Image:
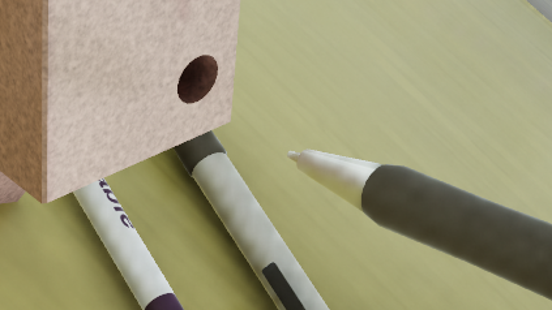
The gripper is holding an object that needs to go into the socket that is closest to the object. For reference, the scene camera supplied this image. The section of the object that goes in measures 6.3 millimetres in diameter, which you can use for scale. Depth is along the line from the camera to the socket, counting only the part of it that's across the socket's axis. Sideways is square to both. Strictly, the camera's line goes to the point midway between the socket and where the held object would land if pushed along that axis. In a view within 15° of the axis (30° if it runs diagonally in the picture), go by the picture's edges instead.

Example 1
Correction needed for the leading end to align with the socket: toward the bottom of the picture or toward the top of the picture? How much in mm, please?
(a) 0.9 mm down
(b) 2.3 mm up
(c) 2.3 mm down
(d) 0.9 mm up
b
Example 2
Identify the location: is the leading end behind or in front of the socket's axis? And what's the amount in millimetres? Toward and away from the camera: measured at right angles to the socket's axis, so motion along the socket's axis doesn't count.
behind, 1.4 mm
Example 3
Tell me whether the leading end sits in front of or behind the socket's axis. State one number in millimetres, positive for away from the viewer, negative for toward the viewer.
+1.4
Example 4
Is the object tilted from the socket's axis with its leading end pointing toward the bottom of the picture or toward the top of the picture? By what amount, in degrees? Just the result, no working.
down, 9°
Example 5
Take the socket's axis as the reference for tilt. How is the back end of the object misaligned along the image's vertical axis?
Tilted up
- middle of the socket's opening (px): (197, 79)
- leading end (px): (289, 154)
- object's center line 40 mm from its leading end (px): (495, 237)
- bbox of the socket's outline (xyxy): [177, 54, 218, 103]
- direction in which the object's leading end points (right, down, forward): [-0.65, -0.29, 0.70]
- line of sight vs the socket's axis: 52°
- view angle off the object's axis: 53°
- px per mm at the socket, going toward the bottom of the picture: 5.8
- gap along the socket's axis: 23.4 mm
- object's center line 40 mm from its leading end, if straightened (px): (480, 276)
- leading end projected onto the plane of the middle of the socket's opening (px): (194, 93)
